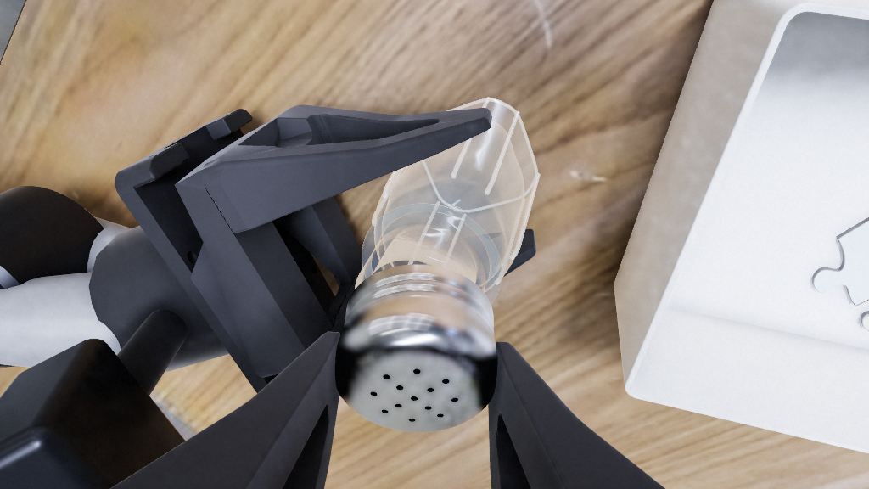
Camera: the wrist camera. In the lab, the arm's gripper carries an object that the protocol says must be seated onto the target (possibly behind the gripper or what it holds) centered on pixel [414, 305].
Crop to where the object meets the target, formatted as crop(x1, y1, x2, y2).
crop(300, 180, 540, 420)
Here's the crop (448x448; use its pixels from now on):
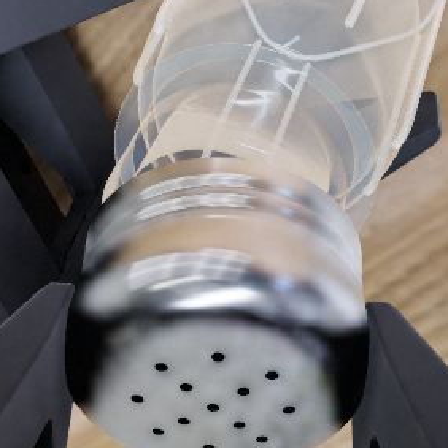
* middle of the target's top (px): (214, 233)
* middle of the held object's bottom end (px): (223, 259)
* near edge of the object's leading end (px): (267, 162)
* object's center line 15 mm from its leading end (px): (216, 359)
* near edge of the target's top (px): (251, 141)
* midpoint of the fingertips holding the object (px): (218, 334)
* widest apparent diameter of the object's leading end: 274 px
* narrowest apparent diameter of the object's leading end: 189 px
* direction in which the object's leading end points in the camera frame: [0.03, -0.63, 0.78]
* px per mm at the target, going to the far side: 6.1
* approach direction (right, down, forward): [0.22, -0.50, 0.84]
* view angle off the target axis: 40 deg
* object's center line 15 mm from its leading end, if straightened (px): (189, 343)
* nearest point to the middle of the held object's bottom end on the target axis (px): (203, 257)
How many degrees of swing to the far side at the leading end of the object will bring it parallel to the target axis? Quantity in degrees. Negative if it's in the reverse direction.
4
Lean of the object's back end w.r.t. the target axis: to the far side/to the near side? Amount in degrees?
4 deg to the far side
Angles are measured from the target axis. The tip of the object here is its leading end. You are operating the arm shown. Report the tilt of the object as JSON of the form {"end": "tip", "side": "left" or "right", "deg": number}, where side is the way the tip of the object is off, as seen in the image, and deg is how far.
{"end": "tip", "side": "left", "deg": 13}
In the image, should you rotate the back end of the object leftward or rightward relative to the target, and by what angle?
Leftward, 13°
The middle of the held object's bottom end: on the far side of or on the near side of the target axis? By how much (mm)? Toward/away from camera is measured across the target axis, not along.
0.9 mm to the near side
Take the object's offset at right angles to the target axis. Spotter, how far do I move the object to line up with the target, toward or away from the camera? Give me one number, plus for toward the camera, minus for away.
-0.9 mm
